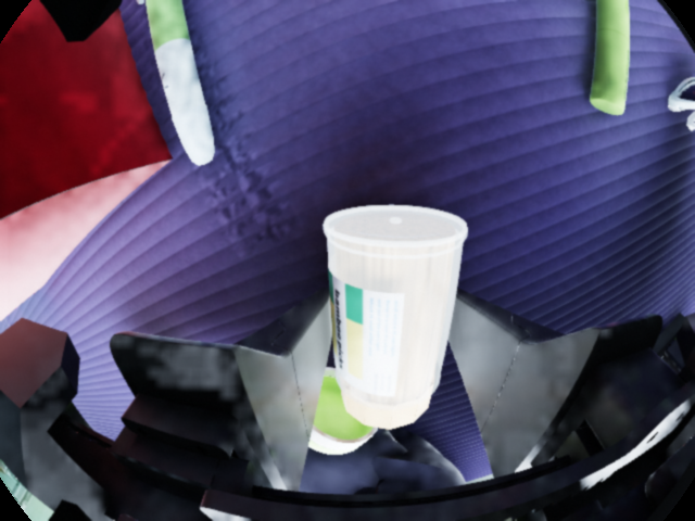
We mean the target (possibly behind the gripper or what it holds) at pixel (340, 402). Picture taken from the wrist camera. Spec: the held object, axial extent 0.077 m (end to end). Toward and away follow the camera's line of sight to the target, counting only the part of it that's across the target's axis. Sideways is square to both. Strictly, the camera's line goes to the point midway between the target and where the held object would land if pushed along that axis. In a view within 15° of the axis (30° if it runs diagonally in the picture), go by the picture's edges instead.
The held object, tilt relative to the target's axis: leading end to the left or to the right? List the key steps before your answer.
Leading end at [386, 393]
50 mm back along its center line: [393, 295]
If it were straight, that would be at [454, 310]
The difference has a component of 58.2 px to the left
At about 2.85 px/mm, that's 58.2 / 2.85 = 20.4 mm
Its tail end leans asin(20.4 / 50) = 24° that way, so its leading end points to the right
Answer: Right

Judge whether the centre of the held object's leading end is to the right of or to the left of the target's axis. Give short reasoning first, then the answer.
Leading end at [386, 393], target at [340, 402]
Gap along the axis ≈ 20.5 mm
Pushed straight in, it lands at [364, 415]
Its miss has a component of 27.1 px to the right
Scale that way ≈ 2.04 px/mm
Offset = 27.1 / 2.04 = 13.3 mm
Answer: Right
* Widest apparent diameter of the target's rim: 84 px
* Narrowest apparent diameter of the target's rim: 62 px
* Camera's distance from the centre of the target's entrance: 14.1 cm
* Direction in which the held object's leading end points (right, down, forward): [0.03, 0.92, 0.38]
